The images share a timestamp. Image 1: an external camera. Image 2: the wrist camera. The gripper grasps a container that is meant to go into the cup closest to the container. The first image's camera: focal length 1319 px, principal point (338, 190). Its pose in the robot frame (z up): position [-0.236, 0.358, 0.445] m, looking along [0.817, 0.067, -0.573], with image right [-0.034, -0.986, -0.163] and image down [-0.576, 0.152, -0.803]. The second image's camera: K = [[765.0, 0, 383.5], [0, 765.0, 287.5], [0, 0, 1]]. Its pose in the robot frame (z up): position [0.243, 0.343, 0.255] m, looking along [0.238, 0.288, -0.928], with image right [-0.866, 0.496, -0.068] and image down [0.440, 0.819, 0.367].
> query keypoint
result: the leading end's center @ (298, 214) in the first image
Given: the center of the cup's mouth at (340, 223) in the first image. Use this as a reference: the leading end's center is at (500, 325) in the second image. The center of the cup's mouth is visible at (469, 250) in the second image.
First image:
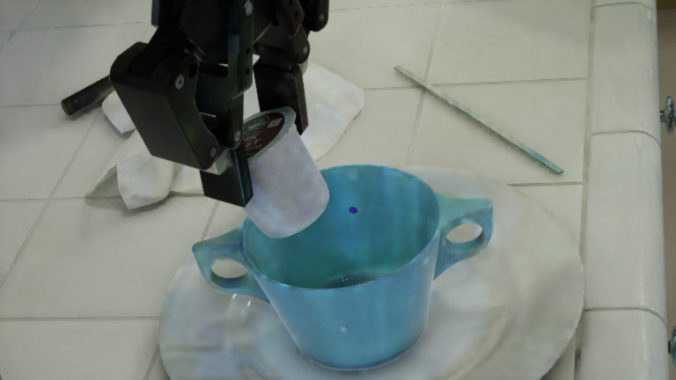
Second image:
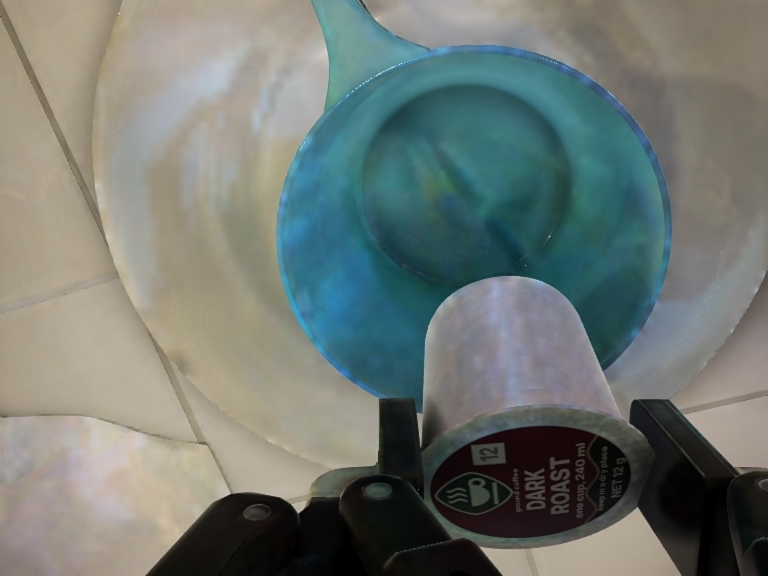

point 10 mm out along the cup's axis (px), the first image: (336, 206)
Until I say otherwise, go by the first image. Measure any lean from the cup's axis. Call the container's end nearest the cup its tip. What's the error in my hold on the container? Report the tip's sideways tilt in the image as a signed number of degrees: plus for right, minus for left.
19.6°
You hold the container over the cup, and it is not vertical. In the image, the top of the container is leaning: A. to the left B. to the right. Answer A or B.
A
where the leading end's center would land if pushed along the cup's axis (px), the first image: (301, 227)
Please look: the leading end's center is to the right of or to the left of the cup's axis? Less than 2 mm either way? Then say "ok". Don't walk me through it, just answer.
left
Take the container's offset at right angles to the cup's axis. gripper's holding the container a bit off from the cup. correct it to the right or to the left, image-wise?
to the right
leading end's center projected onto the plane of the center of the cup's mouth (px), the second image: (498, 313)
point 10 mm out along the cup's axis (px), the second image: (471, 263)
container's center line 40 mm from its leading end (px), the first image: (254, 149)
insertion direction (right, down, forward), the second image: [0.07, -0.37, 0.93]
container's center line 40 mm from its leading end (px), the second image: (524, 461)
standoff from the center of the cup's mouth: 8 mm
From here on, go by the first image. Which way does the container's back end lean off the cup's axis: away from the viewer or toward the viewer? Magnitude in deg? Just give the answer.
away, 8.9°
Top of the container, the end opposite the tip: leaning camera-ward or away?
Away
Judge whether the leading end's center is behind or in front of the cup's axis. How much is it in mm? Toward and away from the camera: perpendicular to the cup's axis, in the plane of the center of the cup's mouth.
behind, 3 mm
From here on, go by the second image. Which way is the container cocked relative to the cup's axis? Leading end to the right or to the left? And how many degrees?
left, 0.7°
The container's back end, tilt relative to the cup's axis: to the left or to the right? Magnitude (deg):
right, 0.7°
